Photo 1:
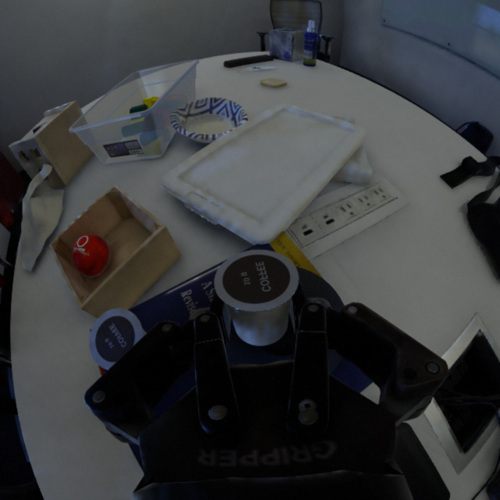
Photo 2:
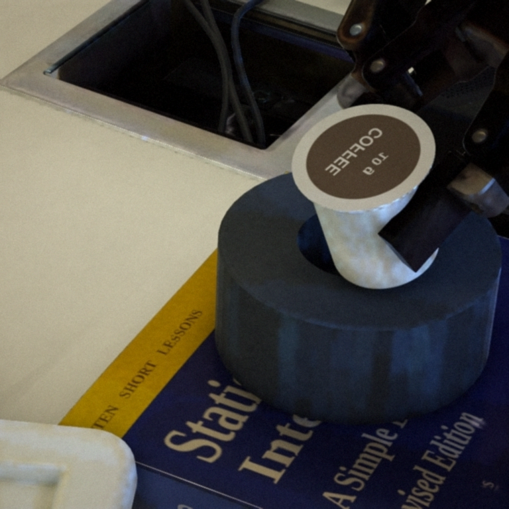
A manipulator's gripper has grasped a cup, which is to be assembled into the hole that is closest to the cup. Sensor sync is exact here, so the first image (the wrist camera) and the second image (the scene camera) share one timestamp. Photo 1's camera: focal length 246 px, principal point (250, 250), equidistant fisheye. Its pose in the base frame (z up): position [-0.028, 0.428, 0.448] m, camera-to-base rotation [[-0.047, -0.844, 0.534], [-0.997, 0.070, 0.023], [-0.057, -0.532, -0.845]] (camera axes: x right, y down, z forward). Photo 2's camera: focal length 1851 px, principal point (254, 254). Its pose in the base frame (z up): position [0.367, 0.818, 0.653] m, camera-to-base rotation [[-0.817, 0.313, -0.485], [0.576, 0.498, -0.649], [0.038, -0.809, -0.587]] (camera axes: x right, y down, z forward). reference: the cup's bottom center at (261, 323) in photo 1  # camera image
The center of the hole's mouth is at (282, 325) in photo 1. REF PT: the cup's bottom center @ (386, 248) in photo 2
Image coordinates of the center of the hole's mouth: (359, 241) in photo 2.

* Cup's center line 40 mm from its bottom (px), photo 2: (366, 169)
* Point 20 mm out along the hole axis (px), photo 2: (364, 194)
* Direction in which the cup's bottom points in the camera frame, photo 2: [0.21, 0.65, 0.73]
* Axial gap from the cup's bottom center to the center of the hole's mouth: 6.7 mm
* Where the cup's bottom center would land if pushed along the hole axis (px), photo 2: (384, 264)
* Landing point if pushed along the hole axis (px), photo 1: (261, 325)

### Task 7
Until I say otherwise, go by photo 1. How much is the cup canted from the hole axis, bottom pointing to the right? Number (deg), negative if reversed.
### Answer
+2

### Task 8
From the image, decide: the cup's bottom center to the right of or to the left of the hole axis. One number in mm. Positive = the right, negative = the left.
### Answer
-15.5

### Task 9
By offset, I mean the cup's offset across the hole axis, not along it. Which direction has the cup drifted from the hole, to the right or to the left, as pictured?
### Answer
It has drifted to the left.

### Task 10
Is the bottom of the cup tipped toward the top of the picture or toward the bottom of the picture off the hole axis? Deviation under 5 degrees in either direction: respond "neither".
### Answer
Down

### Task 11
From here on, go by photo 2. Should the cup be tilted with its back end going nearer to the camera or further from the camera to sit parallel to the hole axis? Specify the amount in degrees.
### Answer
Further, 14 degrees

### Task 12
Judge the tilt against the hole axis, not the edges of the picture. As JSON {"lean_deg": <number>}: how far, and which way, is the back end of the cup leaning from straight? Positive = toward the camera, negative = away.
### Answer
{"lean_deg": 14}
